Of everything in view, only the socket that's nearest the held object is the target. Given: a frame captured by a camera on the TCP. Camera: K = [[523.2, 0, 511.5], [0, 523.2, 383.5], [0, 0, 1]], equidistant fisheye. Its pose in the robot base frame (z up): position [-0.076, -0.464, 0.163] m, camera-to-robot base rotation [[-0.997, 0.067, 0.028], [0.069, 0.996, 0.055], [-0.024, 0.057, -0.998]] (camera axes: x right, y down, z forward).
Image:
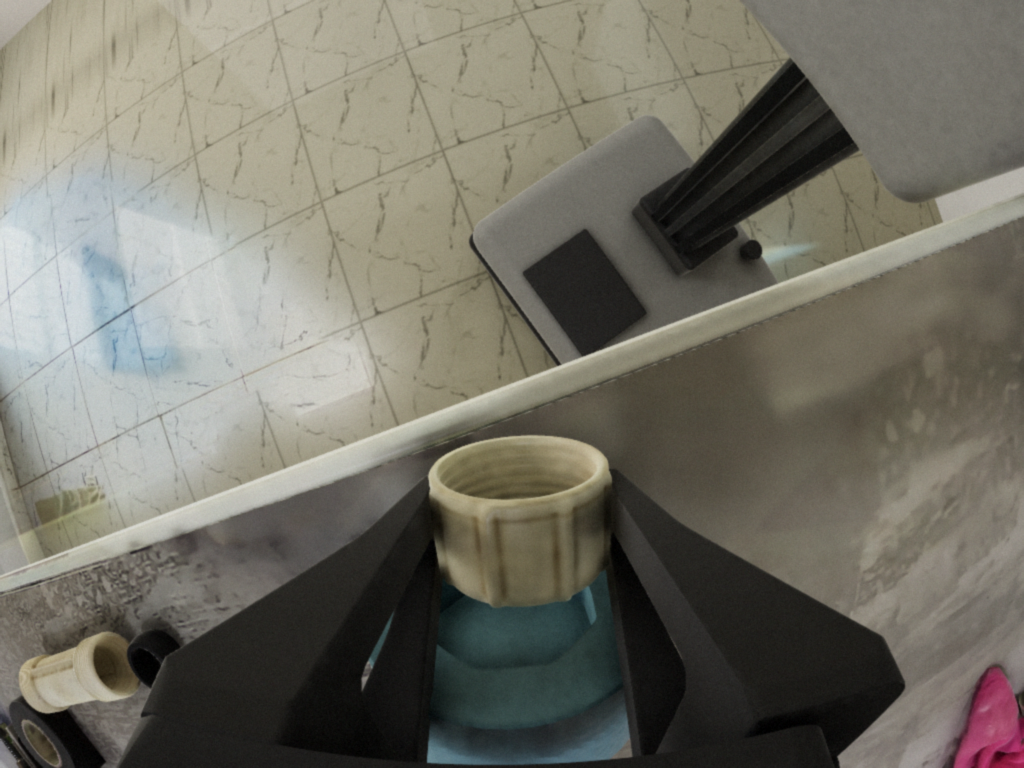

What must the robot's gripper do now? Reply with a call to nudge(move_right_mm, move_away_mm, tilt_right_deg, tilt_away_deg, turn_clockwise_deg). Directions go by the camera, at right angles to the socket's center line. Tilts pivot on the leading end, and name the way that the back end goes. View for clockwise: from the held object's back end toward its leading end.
nudge(-4.7, 0.8, 0, -7, 0)

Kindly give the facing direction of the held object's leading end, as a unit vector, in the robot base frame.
[0.00, 0.99, -0.17]

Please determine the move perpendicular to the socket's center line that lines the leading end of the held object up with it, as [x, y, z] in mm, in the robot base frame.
[4.7, -0.2, -0.5]

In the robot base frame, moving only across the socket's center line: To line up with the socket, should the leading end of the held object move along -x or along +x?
+x

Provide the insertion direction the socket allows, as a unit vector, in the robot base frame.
[0.00, 0.96, -0.29]
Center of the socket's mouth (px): [508, 604]
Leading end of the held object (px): [525, 563]
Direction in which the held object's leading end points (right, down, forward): [0.07, 0.97, 0.22]
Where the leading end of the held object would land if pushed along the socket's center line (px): [528, 604]
